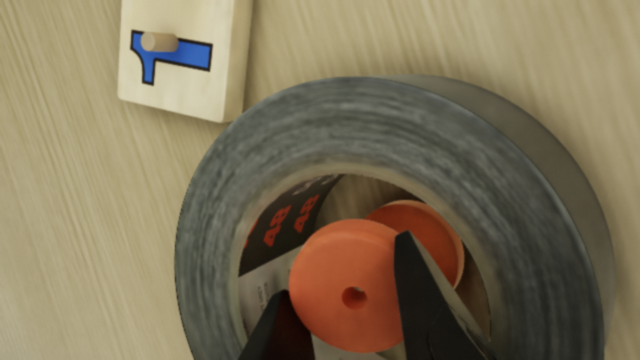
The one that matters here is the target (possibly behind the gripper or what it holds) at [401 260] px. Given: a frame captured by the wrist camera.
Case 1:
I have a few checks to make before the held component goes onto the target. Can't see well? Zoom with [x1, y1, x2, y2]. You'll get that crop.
[230, 80, 510, 360]
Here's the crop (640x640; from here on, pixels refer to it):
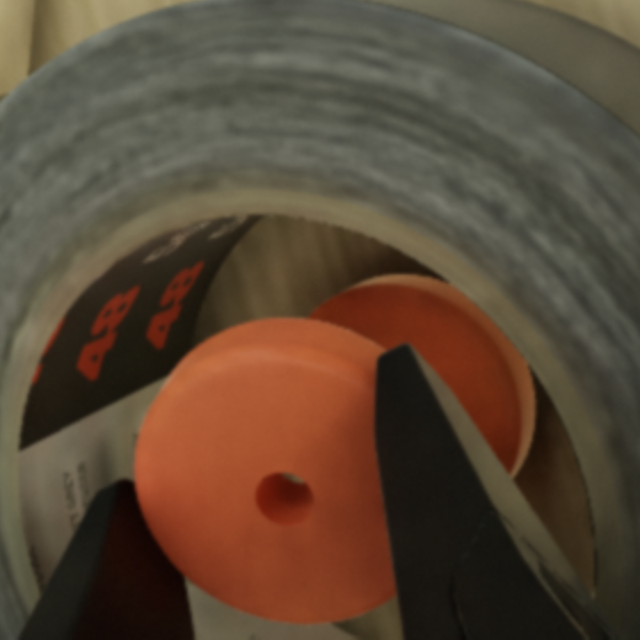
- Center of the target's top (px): (391, 412)
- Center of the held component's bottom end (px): (298, 452)
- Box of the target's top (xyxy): [275, 287, 517, 535]
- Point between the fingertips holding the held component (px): (265, 446)
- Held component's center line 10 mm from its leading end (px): (282, 493)
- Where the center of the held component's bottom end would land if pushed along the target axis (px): (392, 384)
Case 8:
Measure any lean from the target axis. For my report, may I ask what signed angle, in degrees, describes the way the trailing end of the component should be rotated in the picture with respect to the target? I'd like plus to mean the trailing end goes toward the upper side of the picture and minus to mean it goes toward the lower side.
+9.2°
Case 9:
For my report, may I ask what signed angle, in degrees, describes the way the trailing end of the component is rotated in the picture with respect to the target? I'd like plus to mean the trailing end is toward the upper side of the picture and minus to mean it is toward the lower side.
-9.2°
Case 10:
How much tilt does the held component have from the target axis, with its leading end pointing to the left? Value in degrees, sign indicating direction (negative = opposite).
13.2
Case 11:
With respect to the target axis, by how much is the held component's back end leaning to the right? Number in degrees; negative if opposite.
13.2
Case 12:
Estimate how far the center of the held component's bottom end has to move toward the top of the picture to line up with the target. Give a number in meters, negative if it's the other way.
-0.004
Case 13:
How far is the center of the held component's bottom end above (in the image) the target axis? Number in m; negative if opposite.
0.004
